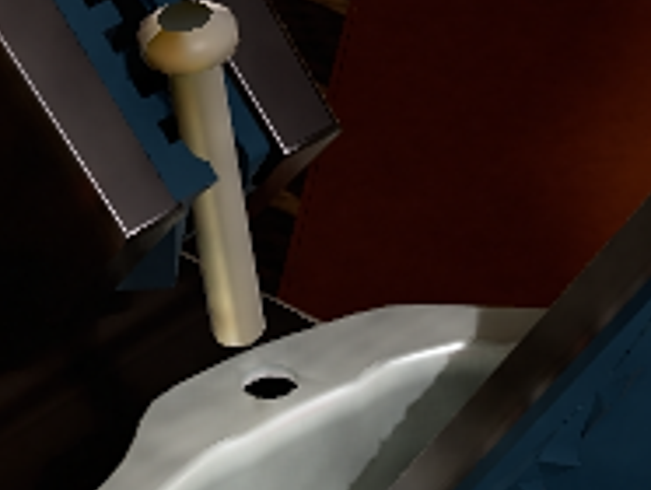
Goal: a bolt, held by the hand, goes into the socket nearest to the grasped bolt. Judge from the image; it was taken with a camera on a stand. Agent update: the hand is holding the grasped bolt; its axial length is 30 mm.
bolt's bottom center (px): (240, 335)
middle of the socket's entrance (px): (269, 381)
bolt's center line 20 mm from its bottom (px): (204, 130)
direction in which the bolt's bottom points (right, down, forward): [0.14, 0.73, 0.67]
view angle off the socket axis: 54°
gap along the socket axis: 2.9 mm
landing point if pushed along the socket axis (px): (242, 364)
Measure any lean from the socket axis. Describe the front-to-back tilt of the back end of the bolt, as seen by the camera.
Leaning toward the camera
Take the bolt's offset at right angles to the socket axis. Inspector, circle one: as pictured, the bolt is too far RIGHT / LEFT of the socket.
Left
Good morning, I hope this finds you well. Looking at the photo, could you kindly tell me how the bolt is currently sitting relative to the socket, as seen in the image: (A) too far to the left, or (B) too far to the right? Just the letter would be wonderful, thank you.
A
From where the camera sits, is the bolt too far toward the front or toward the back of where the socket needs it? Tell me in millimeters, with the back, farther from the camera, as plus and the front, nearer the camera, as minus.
+2.6 mm
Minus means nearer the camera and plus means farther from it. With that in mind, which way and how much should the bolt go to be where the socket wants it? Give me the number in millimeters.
-2.6 mm
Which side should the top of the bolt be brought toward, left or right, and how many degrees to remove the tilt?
Right, 4°
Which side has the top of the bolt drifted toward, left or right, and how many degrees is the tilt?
Left, 4°
